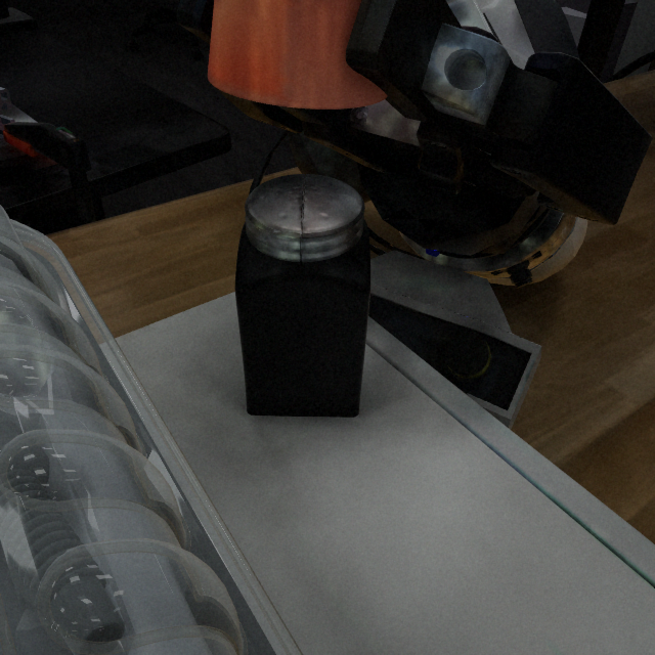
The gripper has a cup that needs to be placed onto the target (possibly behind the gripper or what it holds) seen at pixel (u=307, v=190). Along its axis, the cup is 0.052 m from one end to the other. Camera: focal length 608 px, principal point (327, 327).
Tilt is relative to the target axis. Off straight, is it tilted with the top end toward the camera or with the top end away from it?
Top away
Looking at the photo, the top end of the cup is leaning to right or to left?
right
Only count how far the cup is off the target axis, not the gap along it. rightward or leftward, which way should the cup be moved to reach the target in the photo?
rightward
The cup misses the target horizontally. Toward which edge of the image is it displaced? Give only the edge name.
left
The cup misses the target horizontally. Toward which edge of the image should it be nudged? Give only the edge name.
right
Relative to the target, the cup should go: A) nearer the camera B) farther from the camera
B
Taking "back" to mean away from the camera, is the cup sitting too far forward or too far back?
too far forward
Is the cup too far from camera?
No
